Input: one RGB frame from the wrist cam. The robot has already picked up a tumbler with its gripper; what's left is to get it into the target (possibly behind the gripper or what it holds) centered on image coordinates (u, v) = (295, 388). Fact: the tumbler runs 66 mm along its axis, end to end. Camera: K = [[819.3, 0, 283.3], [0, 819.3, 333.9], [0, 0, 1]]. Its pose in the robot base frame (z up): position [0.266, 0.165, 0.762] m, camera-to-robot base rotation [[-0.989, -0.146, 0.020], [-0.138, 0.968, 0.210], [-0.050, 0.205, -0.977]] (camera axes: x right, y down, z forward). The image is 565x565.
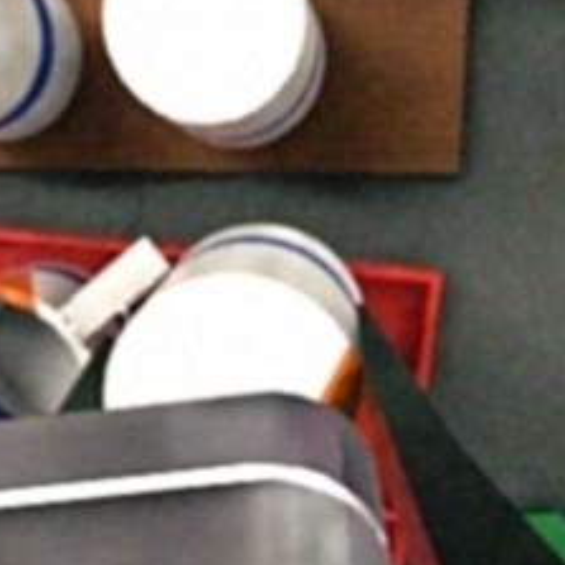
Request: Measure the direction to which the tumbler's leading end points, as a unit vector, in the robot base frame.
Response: [0.00, 0.01, -1.00]

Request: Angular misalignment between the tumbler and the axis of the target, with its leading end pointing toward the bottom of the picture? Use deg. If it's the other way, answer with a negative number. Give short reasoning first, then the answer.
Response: Leading end at (260, 329)
50 mm back along its center line: (241, 379)
If it were straight, that would be at (239, 382)
The difference has a component of 2.6 px toward the top of the picture
At about 5.13 px/mm, that's 2.6 / 5.13 = 0.5 mm
Its rear end leans asin(0.5 / 50) = 1° that way, so its leading end points toward the bottom of the picture
Final answer: 1

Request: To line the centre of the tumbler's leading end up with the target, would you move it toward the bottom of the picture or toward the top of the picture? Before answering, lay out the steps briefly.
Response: Leading end at (260, 329), target at (295, 388)
Gap along the axis ≈ 49.3 mm
Pushed straight in, it lands at (273, 297)
Its miss has a component of 90.8 px toward the top of the picture
Scale that way ≈ 3.14 px/mm
Offset = 90.8 / 3.14 = 28.9 mm
Final answer: down

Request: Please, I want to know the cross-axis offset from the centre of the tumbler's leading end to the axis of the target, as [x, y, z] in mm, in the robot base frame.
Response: [-10.9, 27.6, 0.0]

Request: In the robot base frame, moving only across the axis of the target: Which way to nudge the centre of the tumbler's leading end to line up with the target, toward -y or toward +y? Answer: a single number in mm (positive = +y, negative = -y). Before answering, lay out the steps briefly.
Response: Move to the right ≈ 7.0 mm, along [-0.99, -0.14, 0.00]
Move toward the bottom of the picture ≈ 28.9 mm, along [-0.14, 0.99, 0.00]
y: 7.0 × -0.14 + 28.9 × 0.99 = 27.6 mm
Final answer: 27.6

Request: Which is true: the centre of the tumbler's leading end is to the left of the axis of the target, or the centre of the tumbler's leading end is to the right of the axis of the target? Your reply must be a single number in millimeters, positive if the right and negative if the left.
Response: -7.0

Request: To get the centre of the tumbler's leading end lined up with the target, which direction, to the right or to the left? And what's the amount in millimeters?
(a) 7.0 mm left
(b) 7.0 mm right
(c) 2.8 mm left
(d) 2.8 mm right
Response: b

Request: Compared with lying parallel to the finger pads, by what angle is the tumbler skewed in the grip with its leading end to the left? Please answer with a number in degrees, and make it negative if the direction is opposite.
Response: 0

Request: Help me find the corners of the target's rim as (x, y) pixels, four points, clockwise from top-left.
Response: (184, 257), (431, 281), (400, 513), (168, 488)

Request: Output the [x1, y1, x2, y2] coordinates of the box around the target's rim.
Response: [168, 257, 431, 513]

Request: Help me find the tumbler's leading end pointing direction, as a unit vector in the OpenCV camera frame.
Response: [0.04, -0.20, 0.98]
